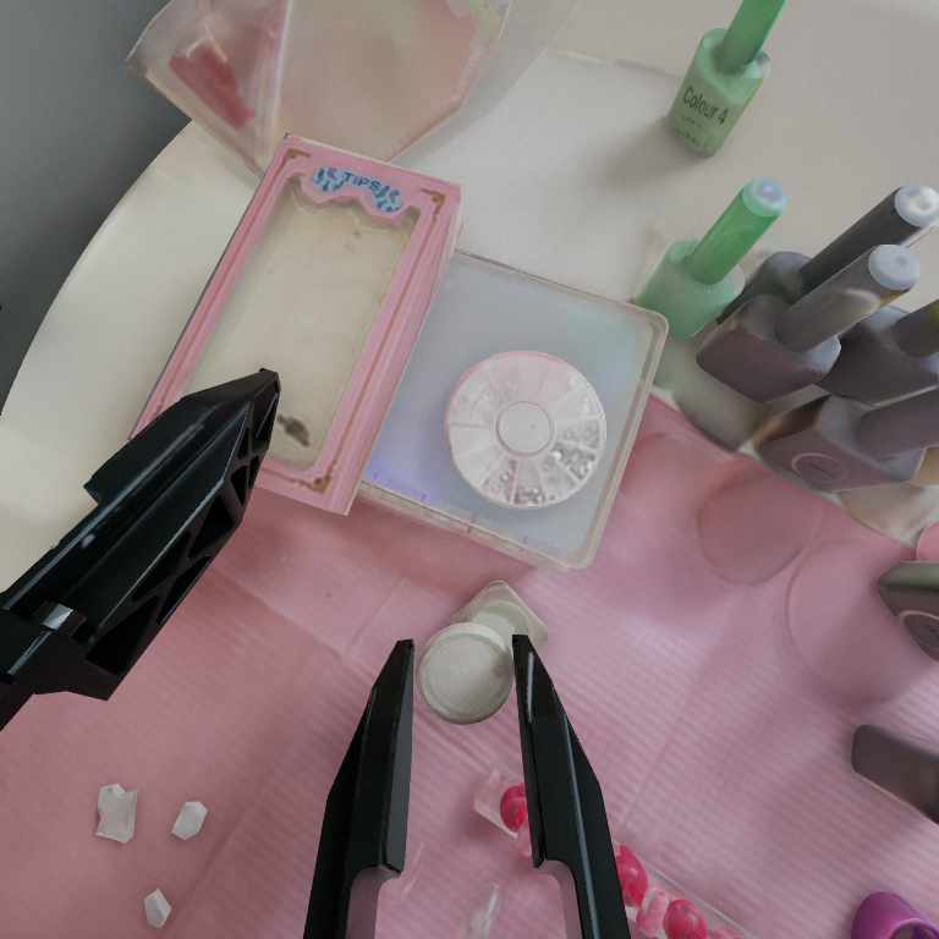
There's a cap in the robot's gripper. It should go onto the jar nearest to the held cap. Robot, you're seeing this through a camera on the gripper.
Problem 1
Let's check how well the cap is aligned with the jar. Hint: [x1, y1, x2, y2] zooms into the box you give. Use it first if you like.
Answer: [350, 540, 610, 800]
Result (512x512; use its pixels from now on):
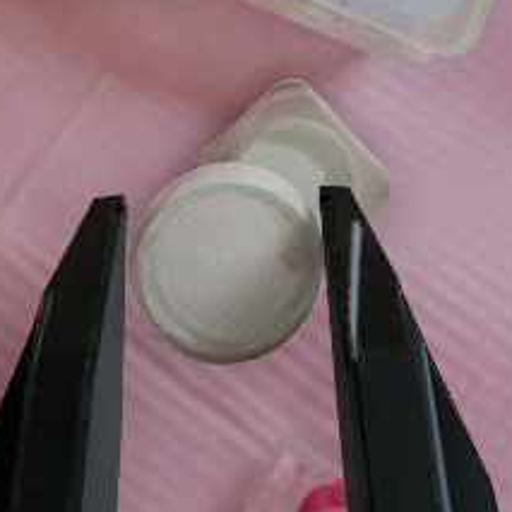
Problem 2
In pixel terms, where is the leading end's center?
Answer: (227, 253)
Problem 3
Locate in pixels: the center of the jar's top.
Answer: (291, 189)
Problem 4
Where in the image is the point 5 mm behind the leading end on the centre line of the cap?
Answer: (227, 268)
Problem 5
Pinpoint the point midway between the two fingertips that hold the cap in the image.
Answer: (226, 197)
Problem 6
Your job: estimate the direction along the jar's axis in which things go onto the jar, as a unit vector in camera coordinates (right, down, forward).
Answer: [0.01, 0.17, 0.98]
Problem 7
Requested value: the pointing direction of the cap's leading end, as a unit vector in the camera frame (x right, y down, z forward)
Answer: [0.01, -0.01, 1.00]
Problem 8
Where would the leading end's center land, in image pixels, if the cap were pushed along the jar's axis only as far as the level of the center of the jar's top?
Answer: (229, 224)
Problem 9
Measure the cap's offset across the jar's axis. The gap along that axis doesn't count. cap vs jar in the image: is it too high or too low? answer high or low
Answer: low
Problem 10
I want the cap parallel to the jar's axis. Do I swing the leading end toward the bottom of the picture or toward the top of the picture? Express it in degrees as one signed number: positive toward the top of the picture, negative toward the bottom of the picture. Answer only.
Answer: -10
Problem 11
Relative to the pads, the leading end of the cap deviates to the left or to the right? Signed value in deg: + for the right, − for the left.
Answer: 0
